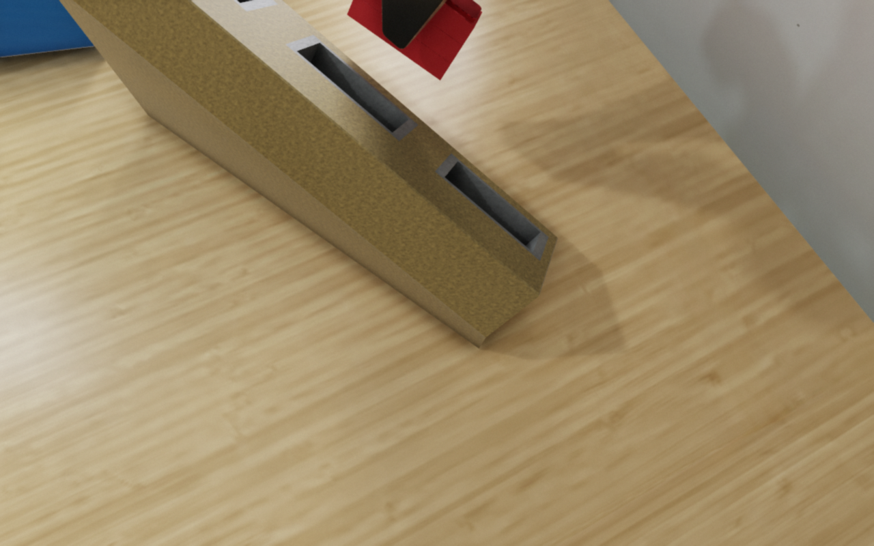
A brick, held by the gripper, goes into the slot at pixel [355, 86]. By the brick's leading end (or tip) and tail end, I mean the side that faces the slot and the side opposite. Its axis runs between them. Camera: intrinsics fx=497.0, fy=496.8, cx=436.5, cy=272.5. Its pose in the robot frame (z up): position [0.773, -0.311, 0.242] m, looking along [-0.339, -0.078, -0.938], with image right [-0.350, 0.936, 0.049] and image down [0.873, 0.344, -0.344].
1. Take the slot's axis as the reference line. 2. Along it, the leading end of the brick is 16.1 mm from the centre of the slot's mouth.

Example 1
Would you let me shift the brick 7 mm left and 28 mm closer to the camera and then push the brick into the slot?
No. Swing the brick's tail end 2 degrees right and 7 degrees farther from the camera, pivoting on its leading end. Twist it 11 degrees clockwise, as seen from its tail end. Then make that move, and slide it straight in.
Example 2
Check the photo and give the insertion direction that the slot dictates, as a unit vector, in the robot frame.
[0.45, -0.37, -0.81]
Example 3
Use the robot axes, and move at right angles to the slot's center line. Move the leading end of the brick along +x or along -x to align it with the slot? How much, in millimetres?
+x, 25 mm
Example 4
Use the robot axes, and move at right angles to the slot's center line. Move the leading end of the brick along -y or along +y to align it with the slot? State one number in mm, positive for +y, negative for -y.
-2
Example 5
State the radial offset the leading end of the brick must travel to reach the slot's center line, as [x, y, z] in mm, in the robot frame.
[24.8, -1.6, 14.6]
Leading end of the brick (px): (400, 40)
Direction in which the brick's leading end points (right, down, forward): [-0.49, 0.48, 0.73]
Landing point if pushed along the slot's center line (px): (383, 69)
